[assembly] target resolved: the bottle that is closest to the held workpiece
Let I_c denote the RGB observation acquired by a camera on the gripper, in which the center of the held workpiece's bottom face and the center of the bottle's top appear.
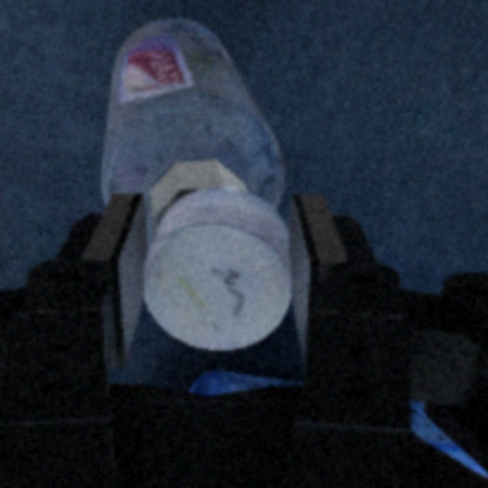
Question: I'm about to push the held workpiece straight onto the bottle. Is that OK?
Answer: Not yet. Swing the held workpiece's tail end 12 deg right and 3 deg away from the camera, pivoting on its leading end. Move the held workpiece 4.2 mm left and 1.6 mm toward the camera. Then slide it straight on.
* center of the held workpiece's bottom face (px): (224, 246)
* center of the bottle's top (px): (203, 235)
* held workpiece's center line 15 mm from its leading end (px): (218, 277)
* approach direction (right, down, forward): [-0.10, -0.30, 0.95]
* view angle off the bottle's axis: 28 deg
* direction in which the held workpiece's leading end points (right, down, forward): [0.11, -0.29, 0.95]
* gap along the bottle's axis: 5.5 mm
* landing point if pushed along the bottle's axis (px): (221, 236)
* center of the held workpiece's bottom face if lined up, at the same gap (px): (206, 245)
